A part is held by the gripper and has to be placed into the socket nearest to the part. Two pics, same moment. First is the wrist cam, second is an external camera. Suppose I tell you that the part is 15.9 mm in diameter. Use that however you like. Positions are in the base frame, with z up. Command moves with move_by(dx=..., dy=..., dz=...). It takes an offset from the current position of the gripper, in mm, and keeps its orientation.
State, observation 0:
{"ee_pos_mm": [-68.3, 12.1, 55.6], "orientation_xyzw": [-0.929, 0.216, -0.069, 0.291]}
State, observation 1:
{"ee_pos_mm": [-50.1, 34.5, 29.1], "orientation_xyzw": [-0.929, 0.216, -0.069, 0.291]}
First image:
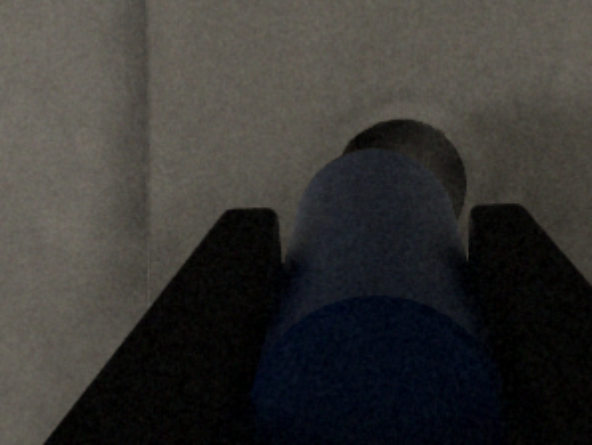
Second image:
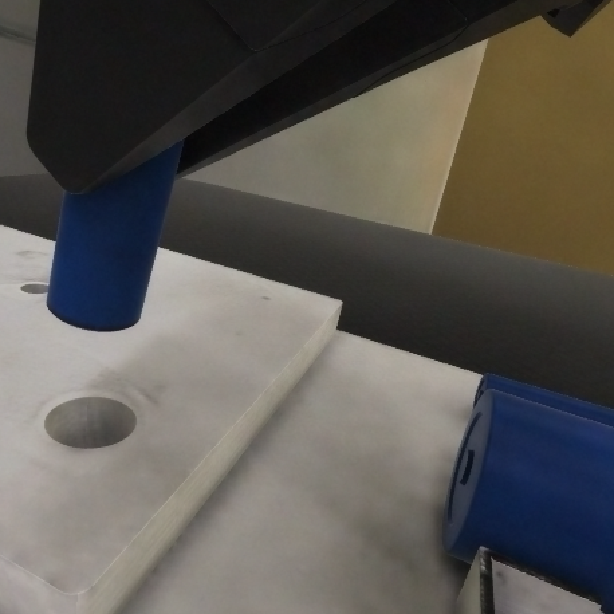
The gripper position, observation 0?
[-68.3, 12.1, 55.6]

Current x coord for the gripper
-50.1 mm
